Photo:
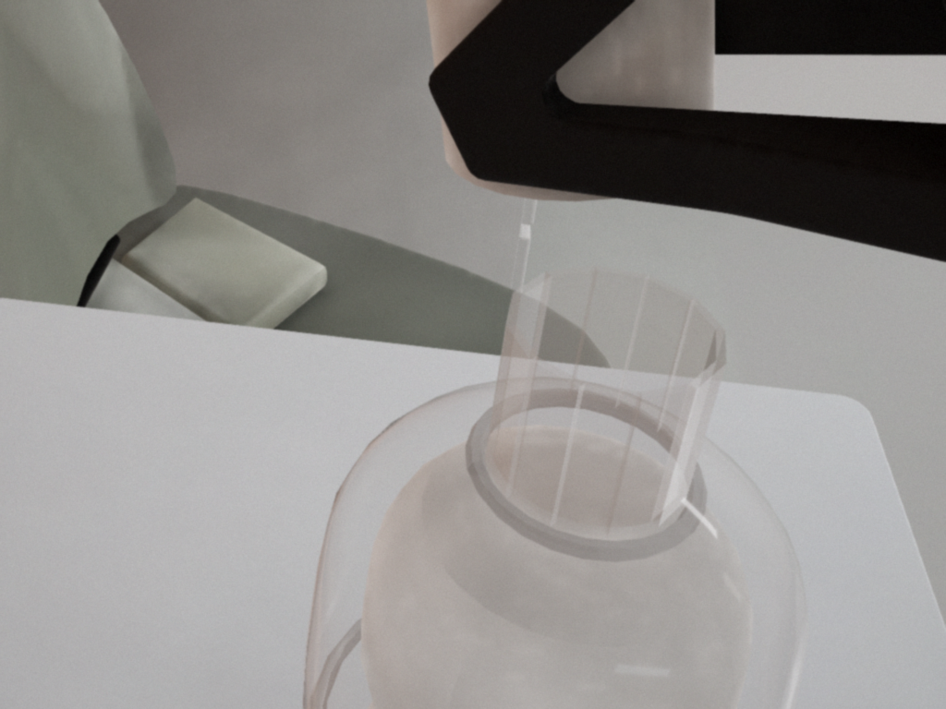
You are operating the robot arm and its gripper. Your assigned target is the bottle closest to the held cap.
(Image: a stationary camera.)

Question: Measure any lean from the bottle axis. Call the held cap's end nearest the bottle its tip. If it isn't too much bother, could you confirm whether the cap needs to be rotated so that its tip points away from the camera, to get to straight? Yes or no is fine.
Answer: Yes

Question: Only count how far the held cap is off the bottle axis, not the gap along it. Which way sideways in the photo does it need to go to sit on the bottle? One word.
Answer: right

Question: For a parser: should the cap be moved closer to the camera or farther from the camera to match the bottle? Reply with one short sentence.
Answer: It should be moved closer to the camera.

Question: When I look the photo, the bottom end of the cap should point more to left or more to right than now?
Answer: left

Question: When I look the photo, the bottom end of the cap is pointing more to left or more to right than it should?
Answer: right

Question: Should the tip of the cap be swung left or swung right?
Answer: It should be swung left.
